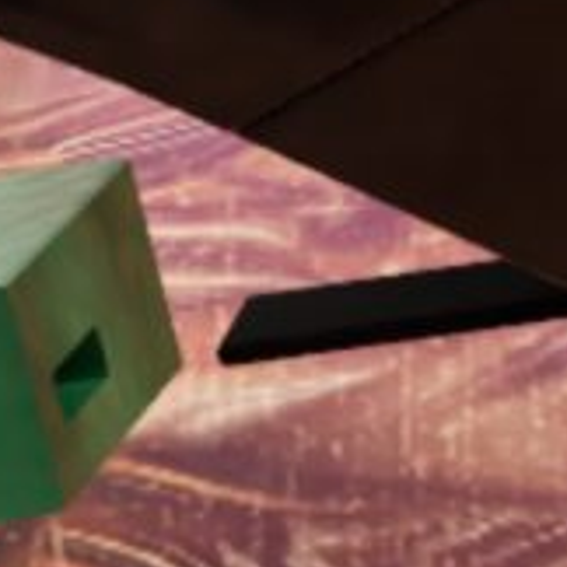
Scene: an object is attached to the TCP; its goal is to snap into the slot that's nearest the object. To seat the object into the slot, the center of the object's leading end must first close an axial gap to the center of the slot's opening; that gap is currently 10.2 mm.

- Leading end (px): (232, 332)
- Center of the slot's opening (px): (81, 374)
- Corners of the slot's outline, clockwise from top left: (96, 323), (109, 374), (65, 426), (51, 374)
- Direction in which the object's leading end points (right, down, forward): [-0.96, 0.12, 0.25]
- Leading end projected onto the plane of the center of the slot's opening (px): (89, 354)

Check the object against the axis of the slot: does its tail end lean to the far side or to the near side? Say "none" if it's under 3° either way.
none

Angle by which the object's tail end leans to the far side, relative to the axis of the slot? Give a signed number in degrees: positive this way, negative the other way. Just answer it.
-2

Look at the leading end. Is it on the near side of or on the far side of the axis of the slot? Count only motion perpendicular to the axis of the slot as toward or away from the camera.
Far side

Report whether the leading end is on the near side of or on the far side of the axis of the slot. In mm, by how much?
Far side, 2.3 mm

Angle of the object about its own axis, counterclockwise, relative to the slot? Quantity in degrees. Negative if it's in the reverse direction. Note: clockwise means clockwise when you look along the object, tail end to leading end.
7

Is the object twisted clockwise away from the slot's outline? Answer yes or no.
No

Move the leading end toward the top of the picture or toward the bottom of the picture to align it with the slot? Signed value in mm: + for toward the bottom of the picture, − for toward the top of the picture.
1.2

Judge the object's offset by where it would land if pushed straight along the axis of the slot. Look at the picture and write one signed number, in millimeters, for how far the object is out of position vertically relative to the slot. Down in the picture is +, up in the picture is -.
-1.2 mm
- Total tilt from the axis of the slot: 2°
